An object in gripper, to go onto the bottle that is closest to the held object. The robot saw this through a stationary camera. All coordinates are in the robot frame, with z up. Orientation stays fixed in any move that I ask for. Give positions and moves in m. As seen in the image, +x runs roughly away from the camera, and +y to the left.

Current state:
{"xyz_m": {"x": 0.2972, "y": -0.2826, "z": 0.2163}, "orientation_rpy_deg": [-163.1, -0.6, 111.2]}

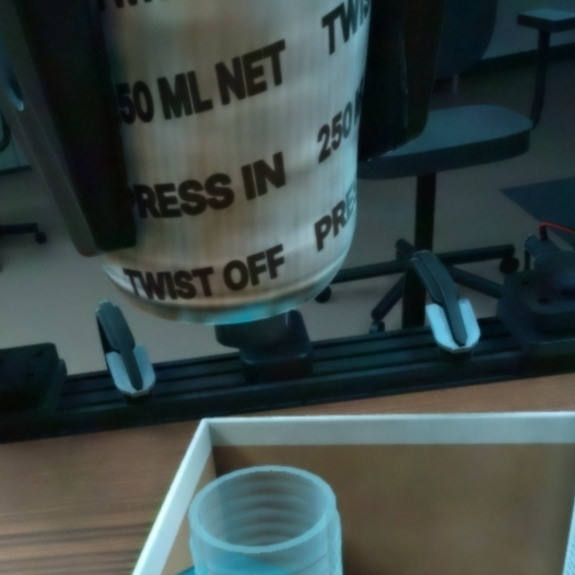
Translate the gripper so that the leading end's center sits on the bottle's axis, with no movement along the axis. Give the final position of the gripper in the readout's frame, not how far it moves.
{"x": 0.2942, "y": -0.2837, "z": 0.2163}
